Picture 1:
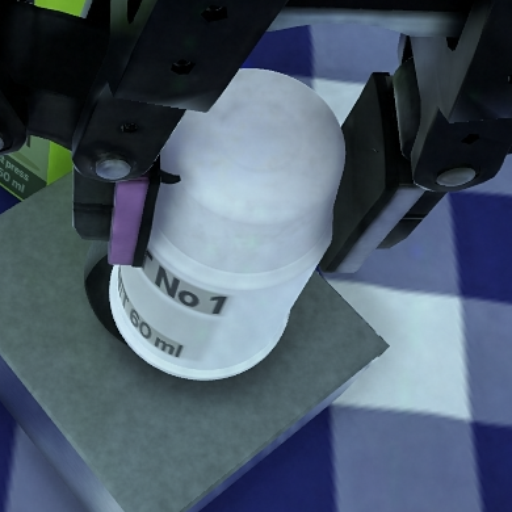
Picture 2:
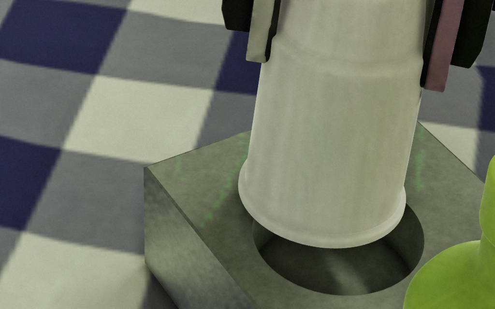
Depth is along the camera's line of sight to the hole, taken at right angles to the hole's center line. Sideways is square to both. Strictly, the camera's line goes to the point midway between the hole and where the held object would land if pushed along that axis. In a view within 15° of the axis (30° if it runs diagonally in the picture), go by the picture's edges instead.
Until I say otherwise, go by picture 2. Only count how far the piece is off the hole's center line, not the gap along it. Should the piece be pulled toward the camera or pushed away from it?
pulled

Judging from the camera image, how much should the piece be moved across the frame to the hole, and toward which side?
6 mm toward the right

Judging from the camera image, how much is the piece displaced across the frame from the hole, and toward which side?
6 mm toward the left

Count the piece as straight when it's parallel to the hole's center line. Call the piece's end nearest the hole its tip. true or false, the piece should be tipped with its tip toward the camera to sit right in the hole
false

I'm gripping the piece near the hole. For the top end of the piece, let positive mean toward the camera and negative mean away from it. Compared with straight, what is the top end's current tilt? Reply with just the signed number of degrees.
-4

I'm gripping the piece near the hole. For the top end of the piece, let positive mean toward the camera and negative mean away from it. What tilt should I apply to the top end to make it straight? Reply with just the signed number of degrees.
4

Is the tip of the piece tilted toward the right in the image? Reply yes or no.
no
